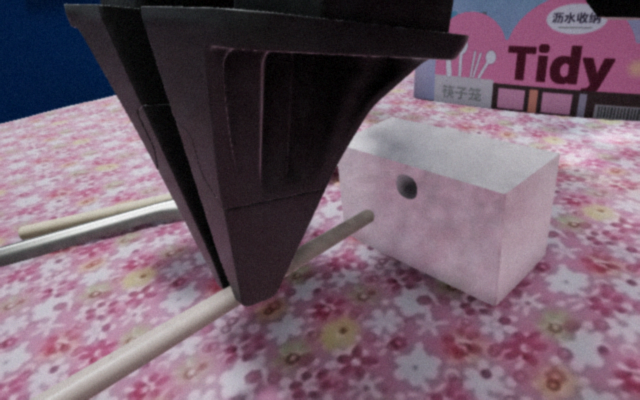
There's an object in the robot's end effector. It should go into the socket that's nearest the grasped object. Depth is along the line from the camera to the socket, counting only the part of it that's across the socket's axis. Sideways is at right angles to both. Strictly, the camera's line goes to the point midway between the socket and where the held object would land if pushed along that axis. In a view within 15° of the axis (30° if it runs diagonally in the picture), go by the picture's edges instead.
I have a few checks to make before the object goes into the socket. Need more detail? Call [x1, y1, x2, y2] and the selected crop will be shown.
[330, 120, 470, 260]
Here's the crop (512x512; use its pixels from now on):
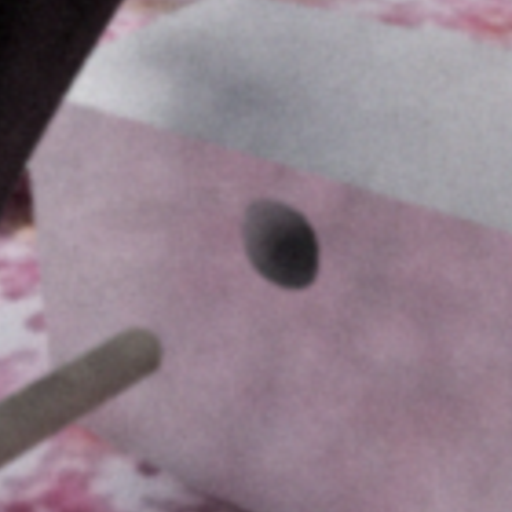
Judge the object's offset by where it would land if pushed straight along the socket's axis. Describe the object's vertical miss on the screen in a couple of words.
Too far down
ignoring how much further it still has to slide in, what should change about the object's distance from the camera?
make it closer
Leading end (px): [147, 346]
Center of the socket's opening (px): [279, 244]
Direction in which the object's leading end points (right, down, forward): [0.74, -0.39, 0.55]
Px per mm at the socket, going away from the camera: 7.3
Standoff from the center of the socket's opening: 19.0 mm
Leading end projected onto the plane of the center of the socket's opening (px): [281, 265]
